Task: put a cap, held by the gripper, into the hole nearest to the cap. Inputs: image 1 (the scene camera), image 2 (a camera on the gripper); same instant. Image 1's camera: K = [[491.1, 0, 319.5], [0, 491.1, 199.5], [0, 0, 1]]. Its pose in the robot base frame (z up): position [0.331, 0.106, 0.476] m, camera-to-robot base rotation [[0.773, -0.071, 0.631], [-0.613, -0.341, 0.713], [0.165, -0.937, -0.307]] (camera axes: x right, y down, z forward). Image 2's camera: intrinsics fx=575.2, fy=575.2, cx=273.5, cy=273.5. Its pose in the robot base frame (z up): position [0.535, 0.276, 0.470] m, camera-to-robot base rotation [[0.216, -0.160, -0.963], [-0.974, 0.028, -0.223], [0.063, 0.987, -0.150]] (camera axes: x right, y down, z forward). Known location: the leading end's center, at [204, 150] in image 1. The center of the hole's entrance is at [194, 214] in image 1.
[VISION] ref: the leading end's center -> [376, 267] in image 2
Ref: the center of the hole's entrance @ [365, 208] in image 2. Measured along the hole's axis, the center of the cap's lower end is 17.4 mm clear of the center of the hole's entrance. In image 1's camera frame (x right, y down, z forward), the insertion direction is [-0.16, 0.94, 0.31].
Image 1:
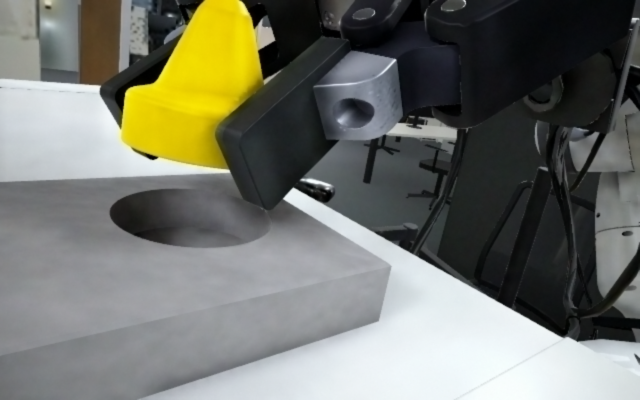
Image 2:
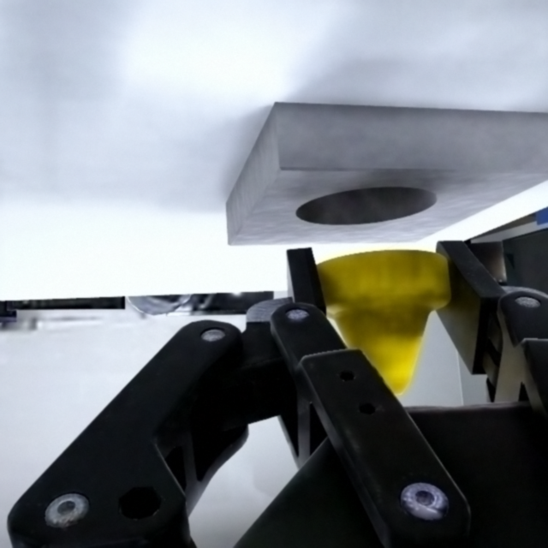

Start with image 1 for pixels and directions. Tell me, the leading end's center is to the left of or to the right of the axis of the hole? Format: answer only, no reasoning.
Right

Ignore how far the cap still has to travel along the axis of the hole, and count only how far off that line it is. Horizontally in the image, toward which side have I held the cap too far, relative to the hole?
The right.

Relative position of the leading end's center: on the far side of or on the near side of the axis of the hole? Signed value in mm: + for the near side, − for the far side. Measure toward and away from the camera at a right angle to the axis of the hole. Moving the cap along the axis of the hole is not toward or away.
1.3

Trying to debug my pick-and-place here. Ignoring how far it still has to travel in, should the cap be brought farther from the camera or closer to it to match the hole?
Farther

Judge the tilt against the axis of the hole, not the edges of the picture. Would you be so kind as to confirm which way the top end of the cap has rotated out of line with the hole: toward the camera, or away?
Away

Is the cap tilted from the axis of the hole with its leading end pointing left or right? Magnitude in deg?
3° left

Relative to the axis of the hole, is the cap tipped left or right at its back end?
Right
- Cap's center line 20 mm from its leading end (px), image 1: [217, 66]
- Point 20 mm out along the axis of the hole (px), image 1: [201, 138]
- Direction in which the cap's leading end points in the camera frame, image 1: [-0.20, 0.95, 0.24]
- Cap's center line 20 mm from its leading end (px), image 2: [383, 338]
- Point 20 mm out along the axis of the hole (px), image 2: [371, 277]
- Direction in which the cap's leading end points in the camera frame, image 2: [-0.05, -0.97, 0.23]
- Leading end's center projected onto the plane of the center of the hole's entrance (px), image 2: [371, 207]
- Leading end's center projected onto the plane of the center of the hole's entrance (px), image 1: [198, 216]

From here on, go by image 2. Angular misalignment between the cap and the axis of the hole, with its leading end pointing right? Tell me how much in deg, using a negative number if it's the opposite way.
0
